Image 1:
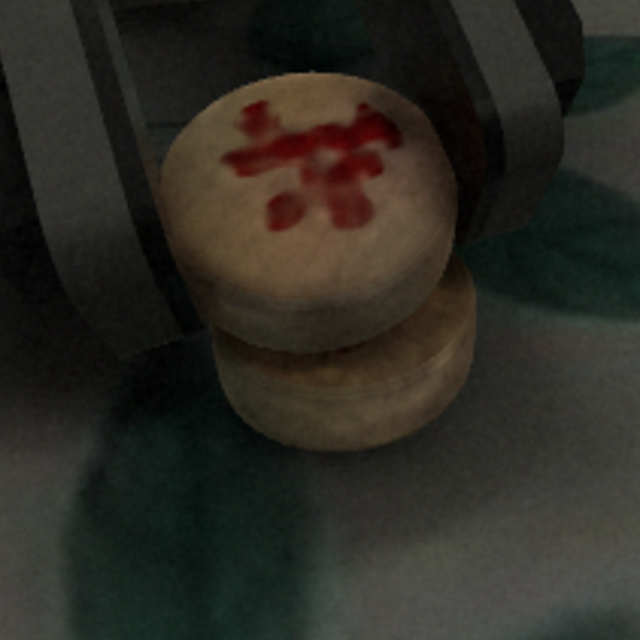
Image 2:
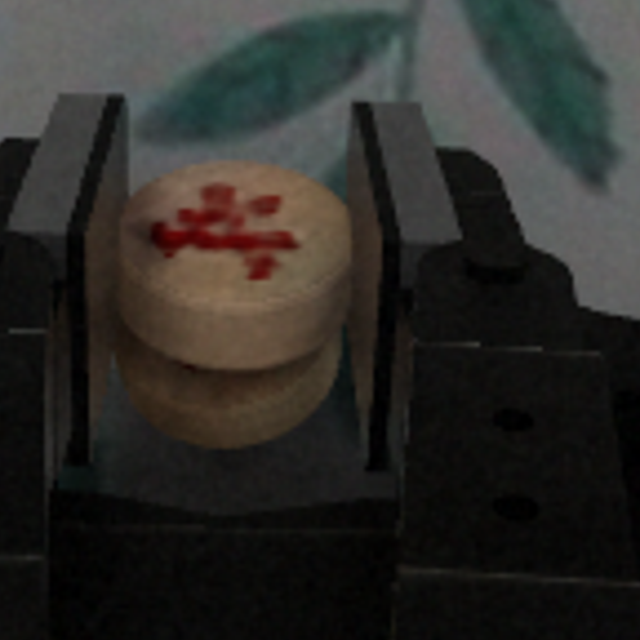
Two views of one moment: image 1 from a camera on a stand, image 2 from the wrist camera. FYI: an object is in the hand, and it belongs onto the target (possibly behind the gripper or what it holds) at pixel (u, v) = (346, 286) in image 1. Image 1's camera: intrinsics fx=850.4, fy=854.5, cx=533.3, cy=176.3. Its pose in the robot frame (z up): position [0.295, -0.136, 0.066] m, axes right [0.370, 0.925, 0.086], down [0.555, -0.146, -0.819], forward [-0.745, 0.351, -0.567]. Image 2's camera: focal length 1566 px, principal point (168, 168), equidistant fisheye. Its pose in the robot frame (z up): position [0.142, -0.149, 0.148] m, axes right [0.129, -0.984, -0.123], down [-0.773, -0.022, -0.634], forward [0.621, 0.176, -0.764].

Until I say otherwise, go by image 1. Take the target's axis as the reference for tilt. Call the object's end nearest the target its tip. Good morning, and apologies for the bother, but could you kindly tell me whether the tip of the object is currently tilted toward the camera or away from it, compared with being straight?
Away
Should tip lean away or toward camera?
toward
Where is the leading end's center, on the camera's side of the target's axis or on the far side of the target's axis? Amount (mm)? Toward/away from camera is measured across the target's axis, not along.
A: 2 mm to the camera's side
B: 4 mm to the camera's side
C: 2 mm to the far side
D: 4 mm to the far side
C
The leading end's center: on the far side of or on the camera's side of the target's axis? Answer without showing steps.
Far side
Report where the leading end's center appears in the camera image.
(318, 235)
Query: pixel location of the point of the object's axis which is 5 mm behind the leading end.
(314, 203)
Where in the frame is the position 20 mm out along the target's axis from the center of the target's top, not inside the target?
(336, 102)
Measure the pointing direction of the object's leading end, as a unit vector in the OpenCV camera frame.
[-0.12, 0.61, 0.78]
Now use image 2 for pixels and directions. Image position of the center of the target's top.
(222, 309)
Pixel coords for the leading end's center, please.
(234, 297)
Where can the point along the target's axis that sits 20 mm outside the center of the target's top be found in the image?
(202, 193)
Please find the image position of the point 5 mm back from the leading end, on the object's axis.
(235, 259)
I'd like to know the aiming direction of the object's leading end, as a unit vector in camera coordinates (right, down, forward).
[0.01, 0.83, 0.56]
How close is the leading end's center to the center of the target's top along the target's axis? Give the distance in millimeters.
5 mm
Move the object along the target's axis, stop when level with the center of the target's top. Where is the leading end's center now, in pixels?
(238, 325)
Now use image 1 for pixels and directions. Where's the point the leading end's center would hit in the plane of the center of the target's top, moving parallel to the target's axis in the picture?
(321, 277)
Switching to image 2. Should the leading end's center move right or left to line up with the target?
Left
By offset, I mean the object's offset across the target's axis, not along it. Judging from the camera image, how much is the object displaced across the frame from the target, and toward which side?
1 mm toward the right
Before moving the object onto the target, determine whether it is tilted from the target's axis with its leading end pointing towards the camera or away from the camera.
Towards
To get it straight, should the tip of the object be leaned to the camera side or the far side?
Lean it 15° to the far side.
